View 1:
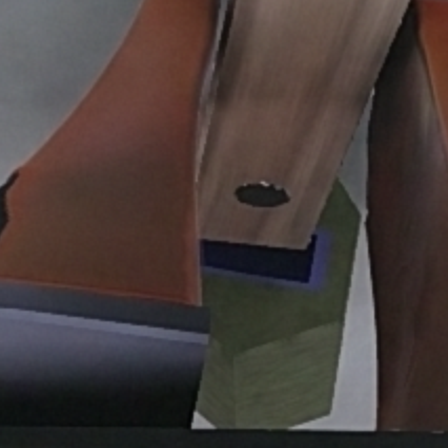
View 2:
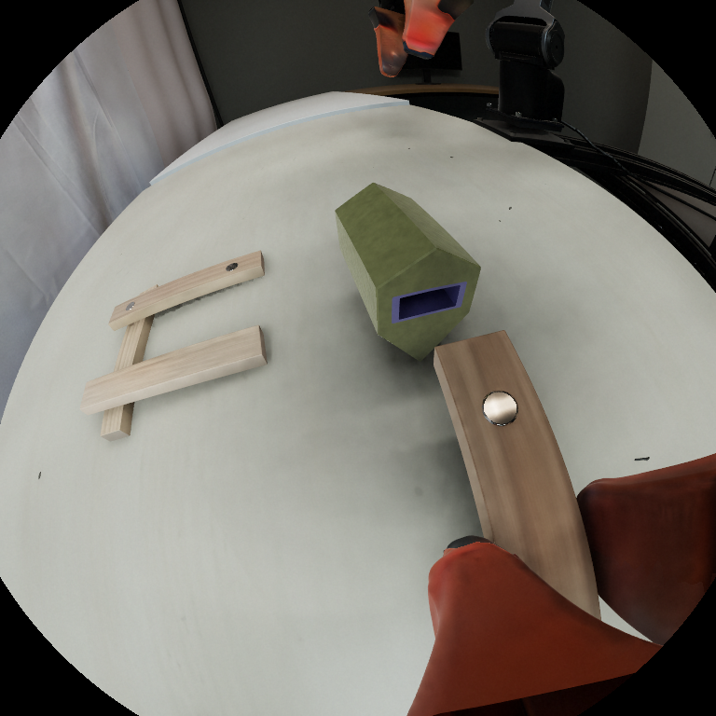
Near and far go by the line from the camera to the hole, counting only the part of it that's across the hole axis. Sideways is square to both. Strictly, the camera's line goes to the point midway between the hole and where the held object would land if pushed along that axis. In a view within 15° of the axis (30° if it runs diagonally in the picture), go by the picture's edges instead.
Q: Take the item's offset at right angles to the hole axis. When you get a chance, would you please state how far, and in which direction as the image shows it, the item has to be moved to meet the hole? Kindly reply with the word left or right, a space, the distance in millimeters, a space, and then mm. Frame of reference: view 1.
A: right 1 mm
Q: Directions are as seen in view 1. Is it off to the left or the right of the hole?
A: left
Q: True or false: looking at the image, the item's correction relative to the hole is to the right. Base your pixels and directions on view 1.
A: True
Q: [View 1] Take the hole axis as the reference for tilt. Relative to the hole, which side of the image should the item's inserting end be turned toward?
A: Right
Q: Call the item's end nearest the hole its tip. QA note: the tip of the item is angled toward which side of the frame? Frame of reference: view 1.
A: Left
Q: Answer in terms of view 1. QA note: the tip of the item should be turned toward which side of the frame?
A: Right
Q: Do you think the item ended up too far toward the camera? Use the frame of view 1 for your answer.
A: Yes
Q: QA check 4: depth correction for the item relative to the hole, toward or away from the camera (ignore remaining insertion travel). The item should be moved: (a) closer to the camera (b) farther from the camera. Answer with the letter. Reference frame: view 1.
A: b
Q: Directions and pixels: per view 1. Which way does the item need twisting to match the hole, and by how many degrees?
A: Clockwise, 6°
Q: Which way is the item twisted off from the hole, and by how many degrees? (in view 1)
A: Counterclockwise, 6°
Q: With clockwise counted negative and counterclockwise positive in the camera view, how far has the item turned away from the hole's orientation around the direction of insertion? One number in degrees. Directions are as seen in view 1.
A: +6°
